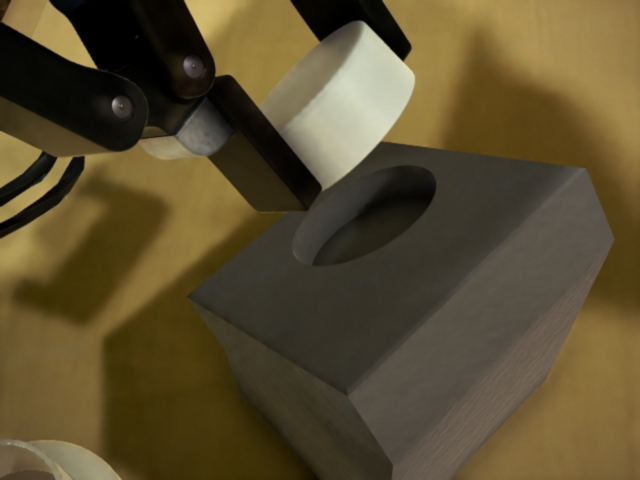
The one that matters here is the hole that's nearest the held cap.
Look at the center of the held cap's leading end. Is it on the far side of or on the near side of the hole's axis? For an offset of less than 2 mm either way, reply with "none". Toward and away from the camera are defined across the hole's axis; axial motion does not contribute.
near side
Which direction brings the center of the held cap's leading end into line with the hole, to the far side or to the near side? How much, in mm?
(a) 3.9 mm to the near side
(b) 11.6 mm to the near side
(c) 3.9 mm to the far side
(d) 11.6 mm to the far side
d
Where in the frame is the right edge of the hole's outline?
[432, 174]
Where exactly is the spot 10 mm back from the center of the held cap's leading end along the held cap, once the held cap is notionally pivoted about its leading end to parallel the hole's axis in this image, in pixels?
[331, 101]
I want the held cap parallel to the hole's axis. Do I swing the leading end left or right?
left
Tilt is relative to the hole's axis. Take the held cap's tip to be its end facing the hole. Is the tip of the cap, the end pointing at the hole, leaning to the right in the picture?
Yes
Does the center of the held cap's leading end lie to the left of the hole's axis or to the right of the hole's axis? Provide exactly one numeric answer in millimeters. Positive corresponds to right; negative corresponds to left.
7.3
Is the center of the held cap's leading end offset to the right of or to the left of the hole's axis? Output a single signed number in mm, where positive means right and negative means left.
7.3
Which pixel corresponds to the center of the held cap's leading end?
[349, 134]
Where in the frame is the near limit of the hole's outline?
[380, 247]
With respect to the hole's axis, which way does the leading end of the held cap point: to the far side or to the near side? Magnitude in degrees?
4° to the near side
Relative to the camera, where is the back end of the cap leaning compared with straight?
Away from the camera
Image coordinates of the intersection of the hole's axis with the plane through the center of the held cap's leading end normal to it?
[317, 134]
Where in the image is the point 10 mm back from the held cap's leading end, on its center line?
[322, 107]
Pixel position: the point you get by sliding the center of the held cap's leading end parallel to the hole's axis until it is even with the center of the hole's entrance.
[394, 217]
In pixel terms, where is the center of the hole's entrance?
[362, 213]
